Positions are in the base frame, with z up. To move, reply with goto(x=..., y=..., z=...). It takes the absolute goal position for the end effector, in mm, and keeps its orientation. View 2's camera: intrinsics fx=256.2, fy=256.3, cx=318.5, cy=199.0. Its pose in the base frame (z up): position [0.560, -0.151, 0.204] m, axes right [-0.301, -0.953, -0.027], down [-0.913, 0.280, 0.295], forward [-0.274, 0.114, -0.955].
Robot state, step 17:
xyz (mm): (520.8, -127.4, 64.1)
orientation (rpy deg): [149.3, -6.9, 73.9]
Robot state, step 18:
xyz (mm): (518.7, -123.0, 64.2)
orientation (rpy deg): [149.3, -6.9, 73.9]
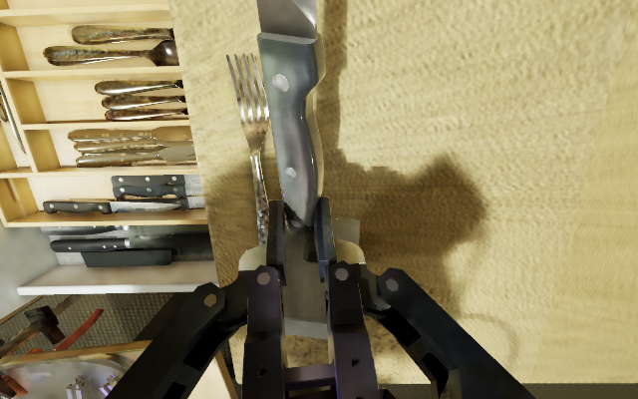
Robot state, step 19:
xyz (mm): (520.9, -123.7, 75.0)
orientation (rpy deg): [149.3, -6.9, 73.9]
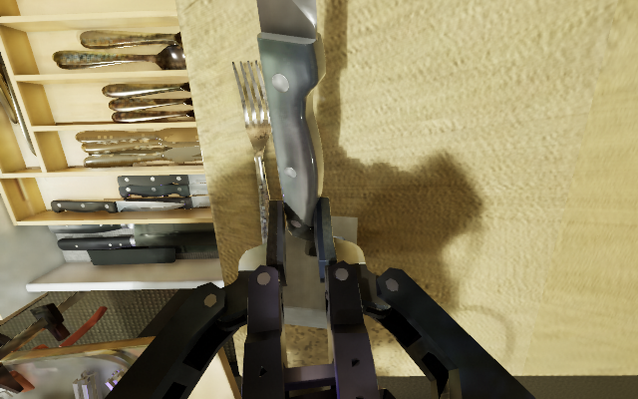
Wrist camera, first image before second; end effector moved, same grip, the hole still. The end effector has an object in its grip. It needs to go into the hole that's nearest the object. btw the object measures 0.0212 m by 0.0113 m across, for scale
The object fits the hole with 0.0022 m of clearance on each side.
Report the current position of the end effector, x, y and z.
(520.9, -123.7, 75.0)
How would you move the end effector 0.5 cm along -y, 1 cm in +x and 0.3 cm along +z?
goto(x=530.9, y=-128.7, z=78.0)
